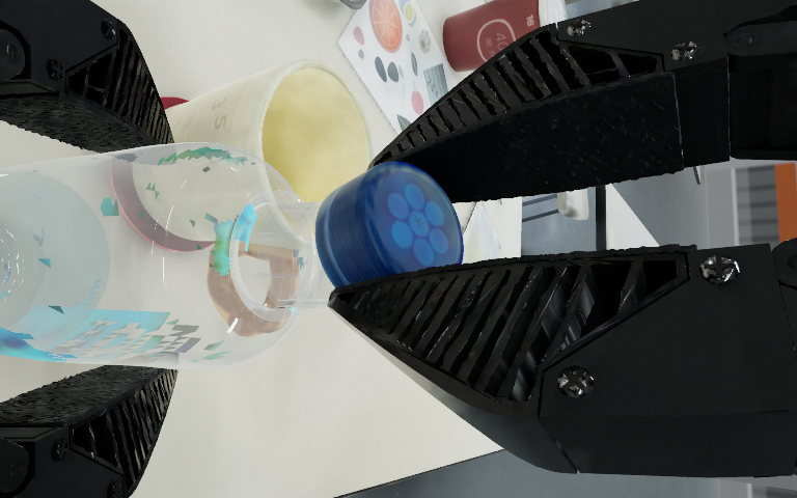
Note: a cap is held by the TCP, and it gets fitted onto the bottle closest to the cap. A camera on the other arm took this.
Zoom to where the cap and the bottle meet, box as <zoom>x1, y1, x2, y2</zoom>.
<zoom>220, 130, 440, 350</zoom>
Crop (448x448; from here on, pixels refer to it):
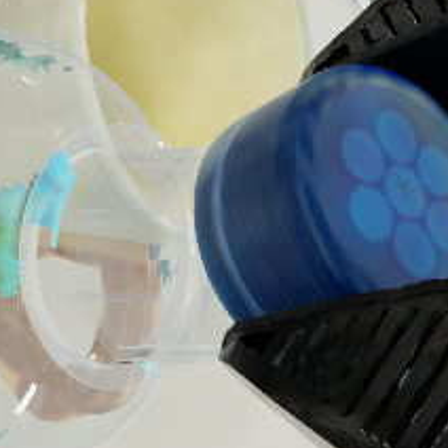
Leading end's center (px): [304, 241]
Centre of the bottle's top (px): [224, 254]
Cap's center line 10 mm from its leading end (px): [363, 212]
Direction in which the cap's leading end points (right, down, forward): [-0.67, 0.31, 0.68]
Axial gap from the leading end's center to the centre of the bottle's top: 8 mm
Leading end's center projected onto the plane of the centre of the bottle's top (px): [250, 242]
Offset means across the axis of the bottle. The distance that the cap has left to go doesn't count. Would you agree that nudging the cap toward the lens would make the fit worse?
No
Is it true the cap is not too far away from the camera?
No
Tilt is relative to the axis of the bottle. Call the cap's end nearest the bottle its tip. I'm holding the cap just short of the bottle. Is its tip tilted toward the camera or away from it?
Away from the camera.
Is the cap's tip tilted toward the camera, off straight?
No.
